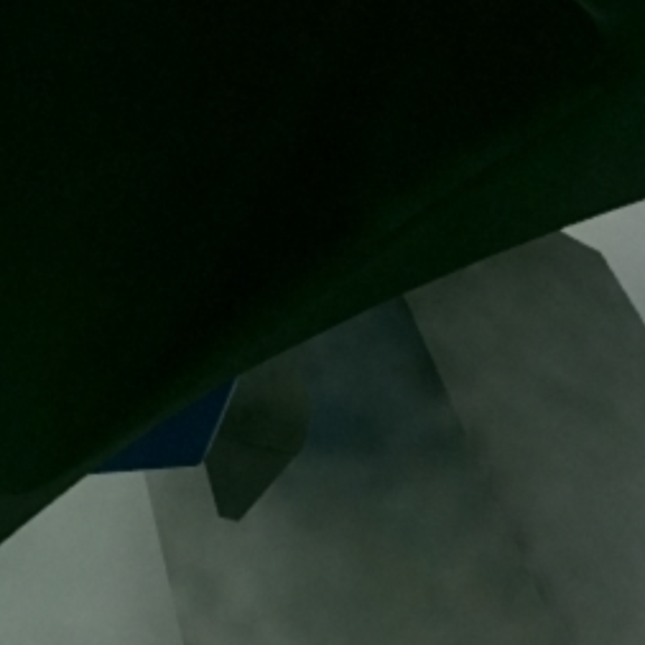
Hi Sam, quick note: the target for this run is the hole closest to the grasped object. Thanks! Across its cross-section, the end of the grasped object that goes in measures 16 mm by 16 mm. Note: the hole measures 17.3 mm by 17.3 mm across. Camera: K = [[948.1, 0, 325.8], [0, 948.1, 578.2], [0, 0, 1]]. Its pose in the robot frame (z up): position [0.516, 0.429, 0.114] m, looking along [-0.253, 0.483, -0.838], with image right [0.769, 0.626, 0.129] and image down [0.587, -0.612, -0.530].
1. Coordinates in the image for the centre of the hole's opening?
(248, 418)
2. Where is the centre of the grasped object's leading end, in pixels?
(207, 368)
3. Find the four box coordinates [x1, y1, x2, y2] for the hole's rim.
[190, 296, 319, 538]
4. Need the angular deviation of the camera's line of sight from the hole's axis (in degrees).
58°
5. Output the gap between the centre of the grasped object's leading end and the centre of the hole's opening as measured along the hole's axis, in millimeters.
3 mm
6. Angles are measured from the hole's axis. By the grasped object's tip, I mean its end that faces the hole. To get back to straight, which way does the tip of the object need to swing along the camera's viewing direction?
Away from the camera
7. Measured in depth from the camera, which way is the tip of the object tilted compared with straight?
Toward the camera
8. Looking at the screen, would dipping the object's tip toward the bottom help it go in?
Yes
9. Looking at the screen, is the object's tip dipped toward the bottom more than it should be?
No
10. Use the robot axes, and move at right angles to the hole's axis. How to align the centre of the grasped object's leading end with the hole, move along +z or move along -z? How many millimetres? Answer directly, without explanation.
0 mm
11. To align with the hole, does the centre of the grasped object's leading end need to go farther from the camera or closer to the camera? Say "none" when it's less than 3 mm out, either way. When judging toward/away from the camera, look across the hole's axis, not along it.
closer
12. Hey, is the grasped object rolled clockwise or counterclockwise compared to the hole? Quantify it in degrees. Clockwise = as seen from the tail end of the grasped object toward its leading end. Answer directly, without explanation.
counterclockwise, 2°
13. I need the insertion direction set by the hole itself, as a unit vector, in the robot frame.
[0.50, 0.72, -0.47]
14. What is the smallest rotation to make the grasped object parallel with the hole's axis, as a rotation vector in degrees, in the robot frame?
[-13, 4, -7]
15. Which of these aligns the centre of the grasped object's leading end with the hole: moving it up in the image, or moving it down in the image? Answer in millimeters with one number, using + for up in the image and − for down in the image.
-4
